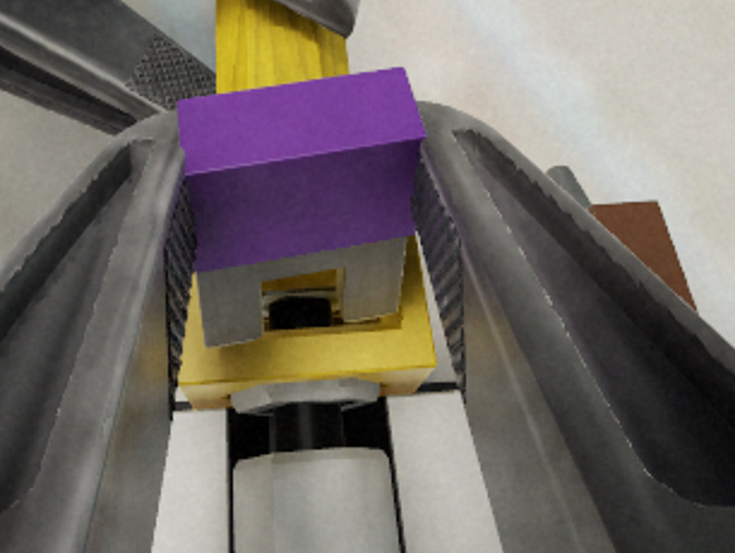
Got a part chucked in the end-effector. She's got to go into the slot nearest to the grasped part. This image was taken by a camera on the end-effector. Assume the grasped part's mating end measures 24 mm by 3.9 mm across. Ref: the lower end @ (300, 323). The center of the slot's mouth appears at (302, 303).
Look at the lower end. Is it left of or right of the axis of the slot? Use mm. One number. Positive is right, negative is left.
-0.3
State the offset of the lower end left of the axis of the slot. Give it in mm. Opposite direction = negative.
+0.3
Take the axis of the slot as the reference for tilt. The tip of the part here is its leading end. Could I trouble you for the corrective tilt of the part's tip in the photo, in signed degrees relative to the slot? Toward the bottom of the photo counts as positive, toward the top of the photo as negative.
-14°
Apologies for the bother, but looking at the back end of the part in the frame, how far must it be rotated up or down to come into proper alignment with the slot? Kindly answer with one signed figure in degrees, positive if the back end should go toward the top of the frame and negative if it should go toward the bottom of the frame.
-14°
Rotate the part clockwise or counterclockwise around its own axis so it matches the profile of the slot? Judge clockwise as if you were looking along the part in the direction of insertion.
clockwise
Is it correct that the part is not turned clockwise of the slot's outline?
Yes
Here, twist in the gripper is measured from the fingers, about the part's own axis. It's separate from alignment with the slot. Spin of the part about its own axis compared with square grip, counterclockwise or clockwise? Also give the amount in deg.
counterclockwise, 8°
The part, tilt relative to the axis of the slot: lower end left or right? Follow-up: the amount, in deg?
0°
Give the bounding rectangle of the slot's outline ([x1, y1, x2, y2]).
[206, 266, 402, 341]
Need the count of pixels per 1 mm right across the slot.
7.8
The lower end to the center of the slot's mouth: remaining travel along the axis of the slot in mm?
Hard to tell when looking along the axis: probably 0 to 13 mm. A side view would help.
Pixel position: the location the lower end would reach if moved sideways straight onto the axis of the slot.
(302, 302)
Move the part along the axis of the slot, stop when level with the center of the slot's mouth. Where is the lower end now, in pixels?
(300, 325)
